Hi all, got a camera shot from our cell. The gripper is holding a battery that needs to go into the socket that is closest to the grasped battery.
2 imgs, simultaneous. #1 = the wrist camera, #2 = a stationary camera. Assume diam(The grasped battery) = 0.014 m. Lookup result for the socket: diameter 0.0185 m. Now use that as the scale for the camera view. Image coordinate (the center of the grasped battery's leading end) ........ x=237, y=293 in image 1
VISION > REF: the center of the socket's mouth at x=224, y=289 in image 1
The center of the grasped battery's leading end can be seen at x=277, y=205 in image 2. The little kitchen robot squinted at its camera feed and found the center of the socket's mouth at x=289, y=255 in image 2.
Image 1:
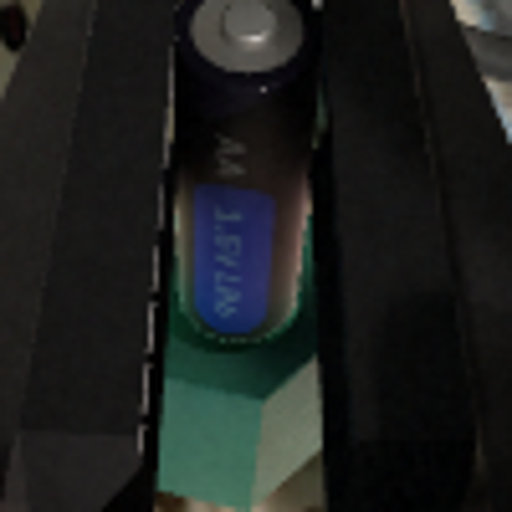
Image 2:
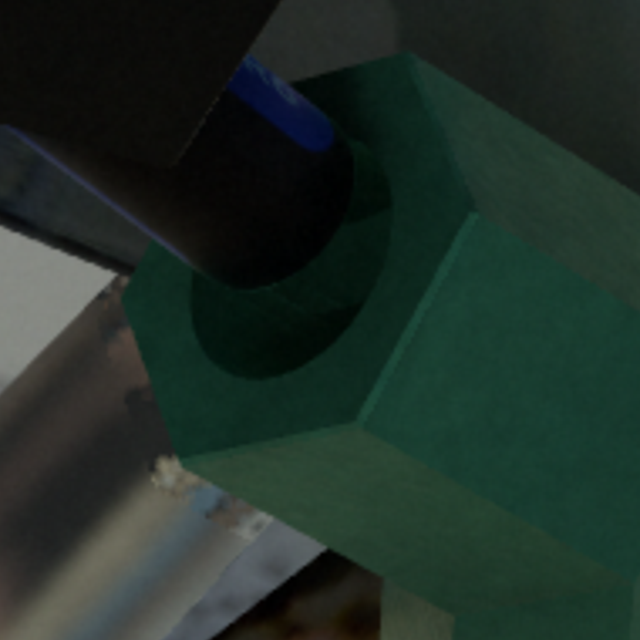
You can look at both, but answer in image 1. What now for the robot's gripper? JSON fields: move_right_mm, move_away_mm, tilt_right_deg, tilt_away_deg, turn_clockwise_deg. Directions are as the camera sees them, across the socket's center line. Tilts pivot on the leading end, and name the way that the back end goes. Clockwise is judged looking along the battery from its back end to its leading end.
{"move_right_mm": -1.6, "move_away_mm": 2.2, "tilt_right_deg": 1, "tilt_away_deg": 6, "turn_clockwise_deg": 0}
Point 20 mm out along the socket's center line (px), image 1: x=231, y=185
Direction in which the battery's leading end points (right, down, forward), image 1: [0.00, 0.69, 0.72]
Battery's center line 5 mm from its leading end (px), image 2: x=235, y=172
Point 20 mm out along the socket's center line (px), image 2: x=94, y=141
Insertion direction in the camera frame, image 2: [0.73, 0.41, 0.55]
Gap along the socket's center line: 2.5 mm
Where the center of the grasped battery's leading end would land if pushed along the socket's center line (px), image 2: x=301, y=219
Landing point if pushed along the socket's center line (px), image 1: x=236, y=305
